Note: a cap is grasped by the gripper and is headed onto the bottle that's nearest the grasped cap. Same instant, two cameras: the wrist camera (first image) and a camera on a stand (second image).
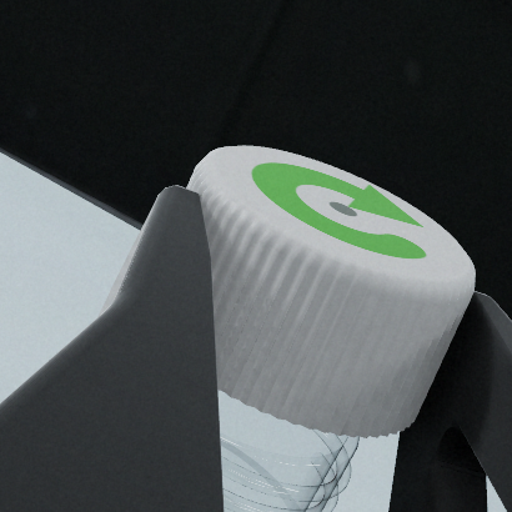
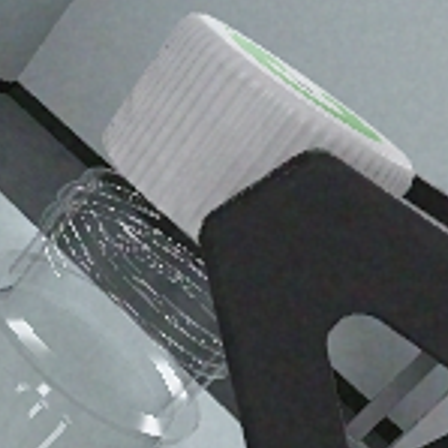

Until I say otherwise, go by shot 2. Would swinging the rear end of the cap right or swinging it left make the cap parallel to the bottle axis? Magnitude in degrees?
right, 3.4°

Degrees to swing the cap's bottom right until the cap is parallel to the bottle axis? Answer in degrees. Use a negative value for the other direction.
-3.4

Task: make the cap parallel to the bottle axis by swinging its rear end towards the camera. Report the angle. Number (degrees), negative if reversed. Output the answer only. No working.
-3.1

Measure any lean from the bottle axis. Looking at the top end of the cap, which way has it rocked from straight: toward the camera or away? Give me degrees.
Toward the camera, 3.1°
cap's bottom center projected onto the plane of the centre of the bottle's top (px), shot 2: (186, 241)
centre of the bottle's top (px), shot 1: (245, 381)
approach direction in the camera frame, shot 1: [-0.44, 0.85, 0.28]
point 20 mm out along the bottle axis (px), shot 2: (294, 103)
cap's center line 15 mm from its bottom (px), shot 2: (294, 102)
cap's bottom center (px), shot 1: (279, 351)
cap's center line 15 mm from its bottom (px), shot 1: (335, 226)
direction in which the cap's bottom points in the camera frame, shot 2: [-0.54, 0.76, 0.36]
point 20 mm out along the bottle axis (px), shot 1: (329, 224)
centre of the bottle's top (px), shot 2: (180, 239)
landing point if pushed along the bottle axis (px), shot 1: (258, 390)

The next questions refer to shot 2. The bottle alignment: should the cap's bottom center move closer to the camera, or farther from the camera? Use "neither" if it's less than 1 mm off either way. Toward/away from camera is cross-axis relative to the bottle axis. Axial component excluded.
closer

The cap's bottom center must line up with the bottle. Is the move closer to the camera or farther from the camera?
closer
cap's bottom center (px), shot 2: (214, 208)
